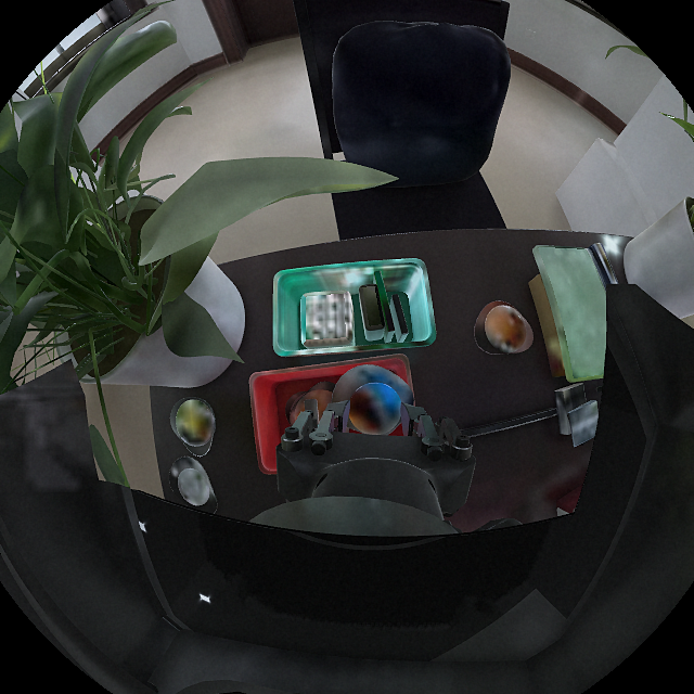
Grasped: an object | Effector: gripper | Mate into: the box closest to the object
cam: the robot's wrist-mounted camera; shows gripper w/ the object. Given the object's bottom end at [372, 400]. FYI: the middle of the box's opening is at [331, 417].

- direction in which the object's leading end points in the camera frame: [0.09, 0.05, 0.99]
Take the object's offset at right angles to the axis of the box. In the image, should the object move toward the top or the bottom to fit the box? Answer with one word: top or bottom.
bottom
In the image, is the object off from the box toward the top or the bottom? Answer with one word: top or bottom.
top
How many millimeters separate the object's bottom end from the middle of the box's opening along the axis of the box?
Hard to tell when looking along the axis: probably 0 to 12 mm. A look from the side would help.
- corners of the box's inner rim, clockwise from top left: [251, 376], [404, 356], [417, 456], [262, 470]
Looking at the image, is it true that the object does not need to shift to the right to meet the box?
Yes
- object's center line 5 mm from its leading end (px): [372, 401]
